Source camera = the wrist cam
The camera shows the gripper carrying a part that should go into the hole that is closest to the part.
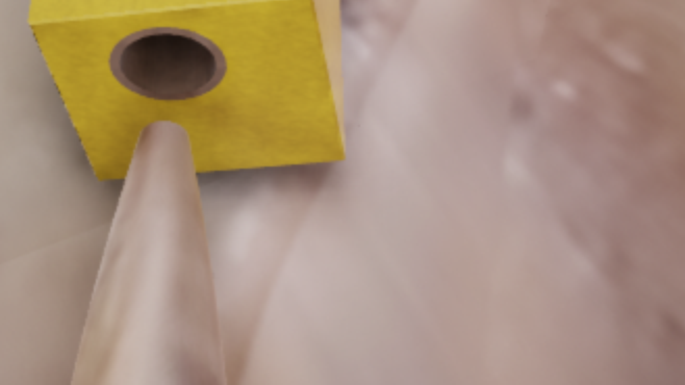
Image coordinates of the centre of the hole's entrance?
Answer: [167, 64]
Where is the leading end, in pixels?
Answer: [164, 130]
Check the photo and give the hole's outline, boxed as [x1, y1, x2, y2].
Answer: [119, 34, 216, 94]
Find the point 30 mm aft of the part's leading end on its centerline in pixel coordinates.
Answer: [156, 270]
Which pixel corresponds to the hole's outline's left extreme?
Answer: [119, 61]
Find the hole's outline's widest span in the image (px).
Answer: 96 px
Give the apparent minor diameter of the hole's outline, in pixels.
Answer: 60 px
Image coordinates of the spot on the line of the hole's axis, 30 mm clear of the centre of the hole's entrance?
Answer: [158, 218]
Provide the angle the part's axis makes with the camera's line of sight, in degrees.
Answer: 46 degrees
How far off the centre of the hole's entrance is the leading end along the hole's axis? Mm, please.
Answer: 6.4 mm
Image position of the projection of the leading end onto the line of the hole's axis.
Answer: [166, 95]
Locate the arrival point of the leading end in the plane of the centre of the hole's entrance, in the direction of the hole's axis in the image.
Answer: [166, 100]
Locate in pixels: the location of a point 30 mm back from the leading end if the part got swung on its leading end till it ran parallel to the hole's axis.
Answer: [155, 286]
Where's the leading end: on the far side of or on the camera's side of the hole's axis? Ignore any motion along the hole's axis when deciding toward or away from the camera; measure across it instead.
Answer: far side
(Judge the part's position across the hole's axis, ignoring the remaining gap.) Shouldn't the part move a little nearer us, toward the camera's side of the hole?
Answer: Yes
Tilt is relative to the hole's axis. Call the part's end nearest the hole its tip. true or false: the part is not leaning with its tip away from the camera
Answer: false
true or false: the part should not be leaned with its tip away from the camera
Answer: true
